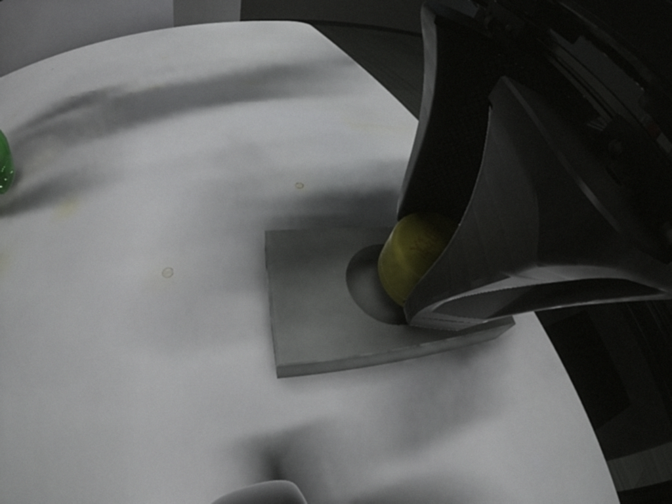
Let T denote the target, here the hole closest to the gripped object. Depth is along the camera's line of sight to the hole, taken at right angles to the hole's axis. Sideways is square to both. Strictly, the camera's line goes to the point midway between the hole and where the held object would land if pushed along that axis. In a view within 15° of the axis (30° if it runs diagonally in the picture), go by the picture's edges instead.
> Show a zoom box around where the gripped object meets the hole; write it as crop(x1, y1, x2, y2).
crop(290, 160, 510, 380)
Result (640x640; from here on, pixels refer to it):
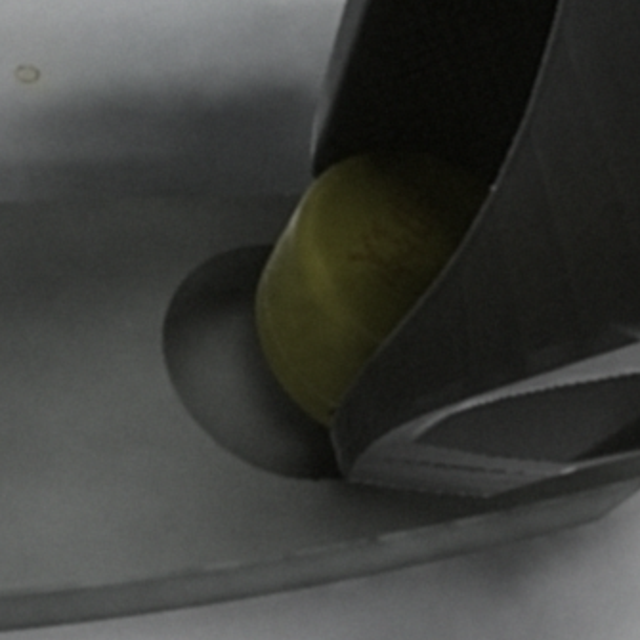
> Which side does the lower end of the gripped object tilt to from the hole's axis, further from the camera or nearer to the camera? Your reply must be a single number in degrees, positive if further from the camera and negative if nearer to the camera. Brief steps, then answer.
Lower end at [378, 329]
10 mm back along its center line: [410, 284]
If it were straight, that would be at [411, 280]
The difference has a component of 4.2 px nearer to the camera
At about 6.29 px/mm, that's 4.2 / 6.29 = 0.7 mm
Its rear end leans asin(0.7 / 10) = 4° that way, so its lower end points further from the camera
So: 4
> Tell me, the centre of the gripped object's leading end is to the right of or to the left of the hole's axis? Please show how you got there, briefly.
Lower end at [378, 329], hole at [298, 353]
Gap along the axis ≈ 6.7 mm
Pushed straight in, it lands at [358, 358]
Its miss has a component of 53.4 px to the right
Scale that way ≈ 7.96 px/mm
Offset = 53.4 / 7.96 = 6.7 mm
So: Right
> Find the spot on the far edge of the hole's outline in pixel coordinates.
[354, 270]
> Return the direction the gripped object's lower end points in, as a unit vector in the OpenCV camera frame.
[-0.15, 0.55, 0.82]
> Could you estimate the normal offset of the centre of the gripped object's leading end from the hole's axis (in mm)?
8.1 mm
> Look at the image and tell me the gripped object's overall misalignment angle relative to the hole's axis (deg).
4°
